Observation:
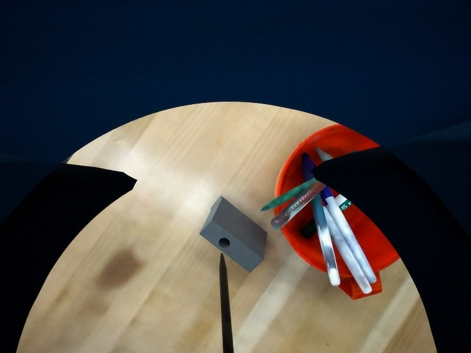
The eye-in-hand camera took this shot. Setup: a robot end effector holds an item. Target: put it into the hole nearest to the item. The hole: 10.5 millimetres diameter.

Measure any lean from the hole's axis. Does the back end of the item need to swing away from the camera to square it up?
Yes
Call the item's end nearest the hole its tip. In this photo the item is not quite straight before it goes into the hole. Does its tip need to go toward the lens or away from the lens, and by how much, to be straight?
Toward the lens, 4°
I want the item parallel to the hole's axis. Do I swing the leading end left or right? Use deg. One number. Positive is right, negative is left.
13
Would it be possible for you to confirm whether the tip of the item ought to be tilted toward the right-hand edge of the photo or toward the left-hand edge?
It ought to be tilted toward the right-hand edge.
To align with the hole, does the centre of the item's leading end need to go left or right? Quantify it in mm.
left, 1.0 mm
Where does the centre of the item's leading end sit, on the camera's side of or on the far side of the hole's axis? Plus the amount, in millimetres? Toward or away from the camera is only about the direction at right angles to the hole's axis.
camera's side, 3.4 mm
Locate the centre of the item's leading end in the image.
(221, 253)
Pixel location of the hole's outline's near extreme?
(226, 238)
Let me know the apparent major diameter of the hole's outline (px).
12 px
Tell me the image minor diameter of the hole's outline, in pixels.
10 px
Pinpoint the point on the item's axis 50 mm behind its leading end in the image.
(224, 294)
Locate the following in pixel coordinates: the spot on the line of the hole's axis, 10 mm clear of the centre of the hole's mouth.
(222, 249)
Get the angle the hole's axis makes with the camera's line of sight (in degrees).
34°
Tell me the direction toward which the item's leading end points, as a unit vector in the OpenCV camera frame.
[-0.08, -0.35, 0.93]
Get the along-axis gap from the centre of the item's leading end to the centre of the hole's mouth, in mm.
21.3 mm
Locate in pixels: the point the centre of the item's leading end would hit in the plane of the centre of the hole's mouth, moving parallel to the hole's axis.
(226, 240)
